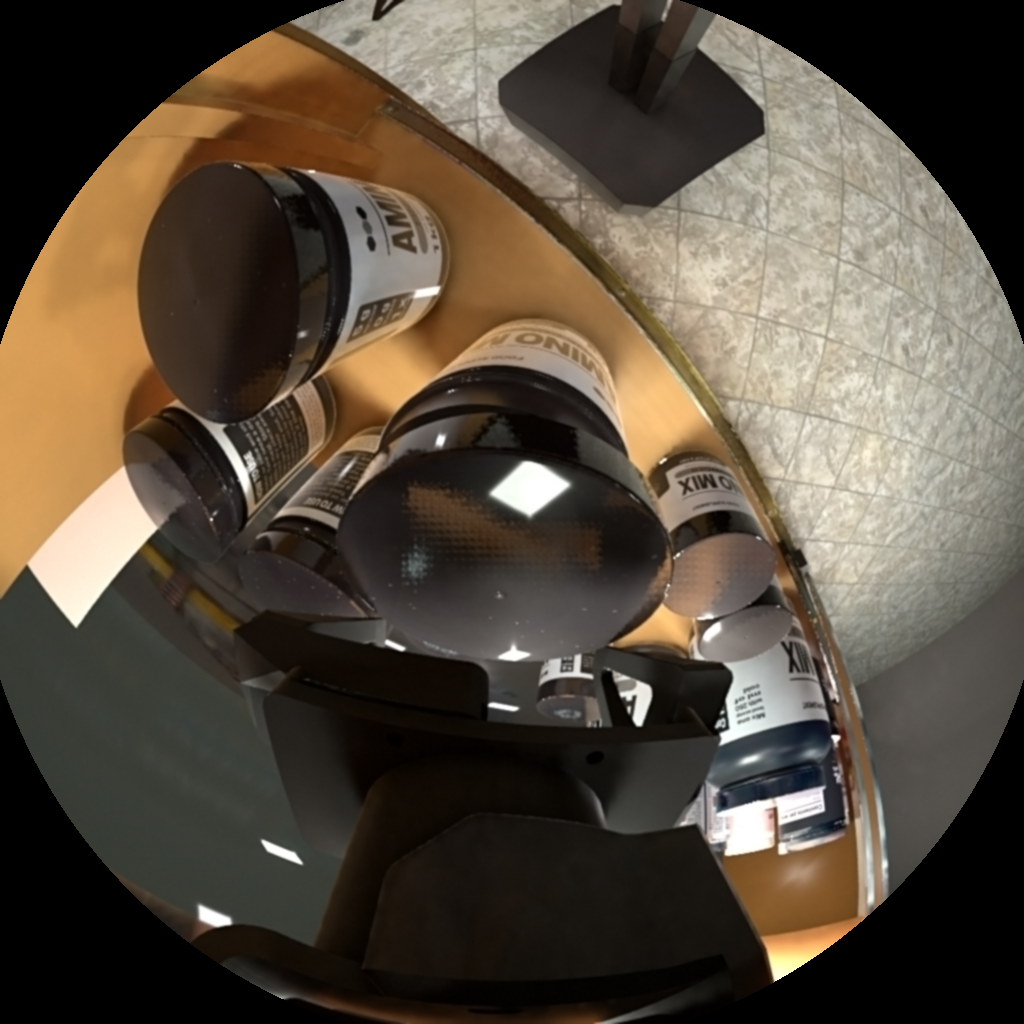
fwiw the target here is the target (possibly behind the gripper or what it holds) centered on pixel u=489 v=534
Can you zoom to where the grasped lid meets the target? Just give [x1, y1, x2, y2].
[350, 150, 940, 740]
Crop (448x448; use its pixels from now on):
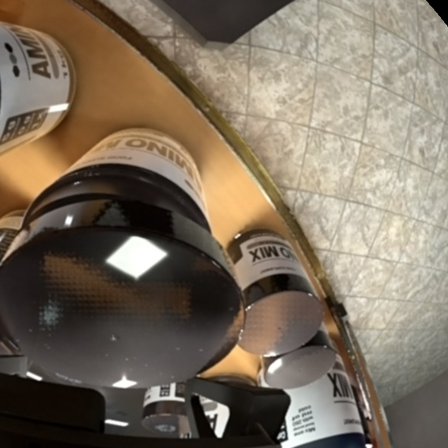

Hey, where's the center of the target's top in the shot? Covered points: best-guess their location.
(105, 292)

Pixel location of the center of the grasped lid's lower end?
(117, 306)

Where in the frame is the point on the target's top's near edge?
(131, 197)

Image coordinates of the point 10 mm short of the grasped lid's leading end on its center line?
(116, 322)

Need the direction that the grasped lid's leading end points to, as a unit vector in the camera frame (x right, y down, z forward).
[0.07, -0.69, 0.72]

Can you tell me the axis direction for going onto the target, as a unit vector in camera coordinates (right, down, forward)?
[0.17, -0.61, 0.77]

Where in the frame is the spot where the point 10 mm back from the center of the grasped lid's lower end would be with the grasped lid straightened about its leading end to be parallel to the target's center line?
(114, 320)

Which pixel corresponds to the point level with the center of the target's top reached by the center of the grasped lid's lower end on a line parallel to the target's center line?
(121, 293)

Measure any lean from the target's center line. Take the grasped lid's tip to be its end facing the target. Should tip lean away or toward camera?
away

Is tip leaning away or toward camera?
toward

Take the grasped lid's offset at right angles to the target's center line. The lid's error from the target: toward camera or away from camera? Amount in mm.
Toward camera, 2.1 mm.

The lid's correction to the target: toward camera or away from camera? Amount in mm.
Away from camera, 2.1 mm.

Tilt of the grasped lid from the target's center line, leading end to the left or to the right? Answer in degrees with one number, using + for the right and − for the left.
-6

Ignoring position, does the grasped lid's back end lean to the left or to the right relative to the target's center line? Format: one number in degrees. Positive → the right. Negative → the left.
6

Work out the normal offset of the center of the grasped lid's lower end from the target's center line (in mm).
8.6
